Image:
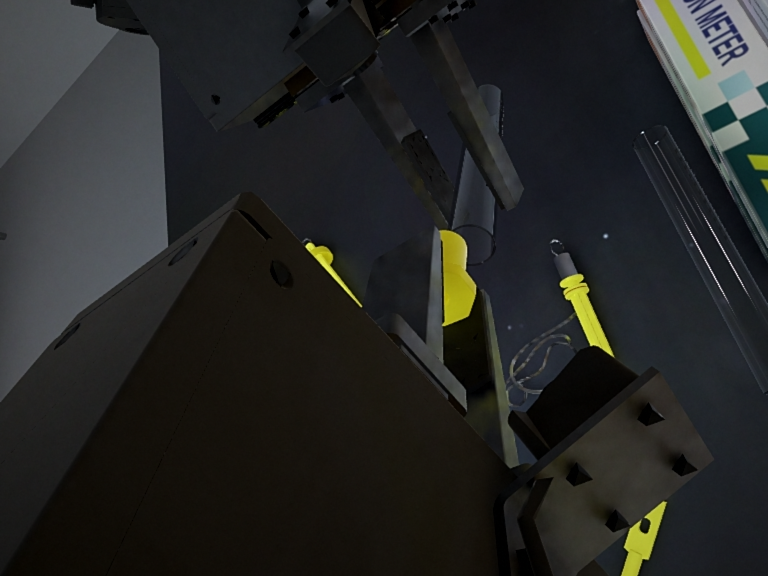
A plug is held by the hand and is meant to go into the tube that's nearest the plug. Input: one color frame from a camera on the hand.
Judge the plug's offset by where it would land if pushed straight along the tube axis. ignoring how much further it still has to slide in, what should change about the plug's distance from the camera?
make it farther
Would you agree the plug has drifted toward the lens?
Yes
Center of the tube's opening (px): (470, 246)
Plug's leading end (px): (444, 248)
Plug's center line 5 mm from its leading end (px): (443, 256)
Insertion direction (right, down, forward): [0.18, -0.63, 0.75]
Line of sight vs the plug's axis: 36°
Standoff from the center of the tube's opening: 5.7 mm
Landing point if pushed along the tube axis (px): (446, 239)
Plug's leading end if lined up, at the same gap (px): (469, 255)
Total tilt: 1°
